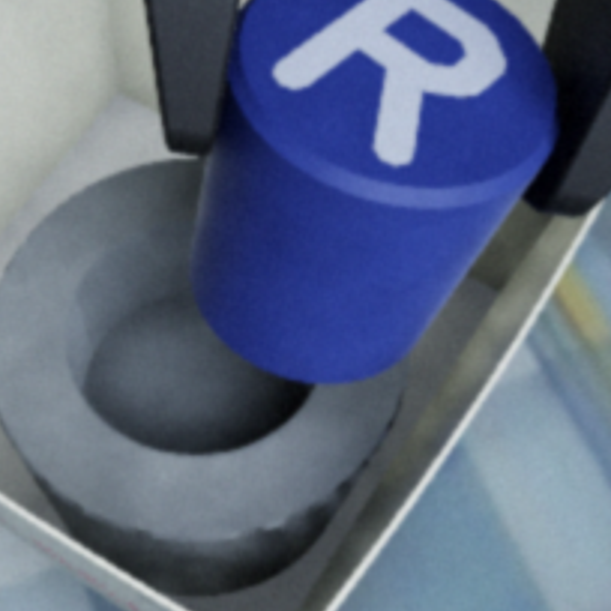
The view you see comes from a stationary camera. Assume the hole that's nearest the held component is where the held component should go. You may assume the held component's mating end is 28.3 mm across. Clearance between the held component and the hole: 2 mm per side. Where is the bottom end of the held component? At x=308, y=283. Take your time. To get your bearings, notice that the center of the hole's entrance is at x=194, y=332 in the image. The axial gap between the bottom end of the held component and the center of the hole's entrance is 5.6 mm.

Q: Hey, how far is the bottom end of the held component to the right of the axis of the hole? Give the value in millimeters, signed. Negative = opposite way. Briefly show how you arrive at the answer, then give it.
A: Leading end at x=308, y=283, hole at x=194, y=332
Gap along the axis ≈ 5.6 mm
Pushed straight in, it lands at x=301, y=307
Its miss has a component of 103.5 px to the right
Scale that way ≈ 8.15 px/mm
Offset = 103.5 / 8.15 = 12.7 mm
=> 12.7

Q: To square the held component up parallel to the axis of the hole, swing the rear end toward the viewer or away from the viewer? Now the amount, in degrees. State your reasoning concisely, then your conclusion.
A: Leading end at x=308, y=283
20 mm back along its center line: x=364, y=147
If it were straight, that would be at x=338, y=163
The difference has a component of 20.0 px away from the viewer
At about 9.07 px/mm, that's 20.0 / 9.07 = 2.2 mm
Its rear end leans asin(2.2 / 20) = 6° that way, so its leading end points toward the viewer
=> Toward, 6°

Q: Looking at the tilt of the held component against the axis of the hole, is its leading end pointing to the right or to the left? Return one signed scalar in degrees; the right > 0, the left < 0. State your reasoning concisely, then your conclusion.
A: Leading end at x=308, y=283
20 mm back along its center line: x=364, y=147
If it were straight, that would be at x=338, y=163
The difference has a component of 25.4 px to the right
At about 11.06 px/mm, that's 25.4 / 11.06 = 2.3 mm
Its rear end leans asin(2.3 / 20) = 7° that way, so its leading end points to the left
=> -7

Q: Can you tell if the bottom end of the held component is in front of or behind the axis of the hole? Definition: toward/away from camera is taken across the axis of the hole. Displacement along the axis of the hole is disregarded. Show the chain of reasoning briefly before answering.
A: Leading end at x=308, y=283, hole at x=194, y=332
Gap along the axis ≈ 5.6 mm
Pushed straight in, it lands at x=301, y=307
Its miss has a component of 35.3 px away from the viewer
Scale that way ≈ 7.27 px/mm
Offset = 35.3 / 7.27 = 4.9 mm
=> Behind

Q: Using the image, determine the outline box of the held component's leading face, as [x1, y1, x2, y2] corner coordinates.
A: [188, 189, 426, 388]

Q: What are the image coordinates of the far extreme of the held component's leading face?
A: x=315, y=189

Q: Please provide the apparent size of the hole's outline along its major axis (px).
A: 262 px

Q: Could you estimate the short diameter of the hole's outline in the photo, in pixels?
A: 233 px

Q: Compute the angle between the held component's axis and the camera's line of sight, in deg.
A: 40°
